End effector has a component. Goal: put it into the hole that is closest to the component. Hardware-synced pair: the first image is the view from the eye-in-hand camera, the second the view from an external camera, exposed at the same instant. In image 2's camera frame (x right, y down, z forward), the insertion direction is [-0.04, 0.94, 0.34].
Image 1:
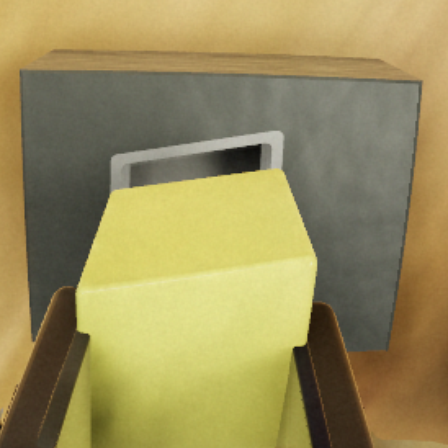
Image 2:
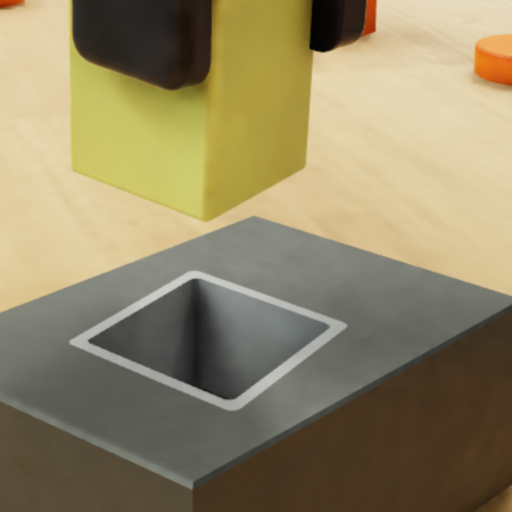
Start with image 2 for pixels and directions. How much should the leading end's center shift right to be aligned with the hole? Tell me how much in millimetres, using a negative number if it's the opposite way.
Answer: 2.9

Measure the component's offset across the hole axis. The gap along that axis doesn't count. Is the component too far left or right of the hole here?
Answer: left

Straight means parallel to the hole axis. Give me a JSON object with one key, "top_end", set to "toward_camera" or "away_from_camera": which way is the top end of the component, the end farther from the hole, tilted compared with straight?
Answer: {"top_end": "toward_camera"}

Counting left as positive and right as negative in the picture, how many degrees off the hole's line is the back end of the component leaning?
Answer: -2°

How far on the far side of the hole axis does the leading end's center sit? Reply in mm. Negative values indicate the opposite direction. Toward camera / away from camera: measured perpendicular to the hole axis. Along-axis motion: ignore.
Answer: 2.8

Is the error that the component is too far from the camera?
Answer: Yes
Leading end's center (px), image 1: (194, 256)
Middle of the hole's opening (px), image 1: (193, 225)
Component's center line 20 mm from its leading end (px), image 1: (193, 319)
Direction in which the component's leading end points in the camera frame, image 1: [0.06, -0.30, 0.95]
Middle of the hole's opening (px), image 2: (211, 333)
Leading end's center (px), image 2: (190, 171)
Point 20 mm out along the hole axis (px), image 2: (210, 211)
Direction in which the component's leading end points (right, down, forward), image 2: [-0.07, 0.93, 0.37]
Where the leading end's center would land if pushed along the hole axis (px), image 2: (192, 326)
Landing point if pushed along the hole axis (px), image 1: (194, 206)
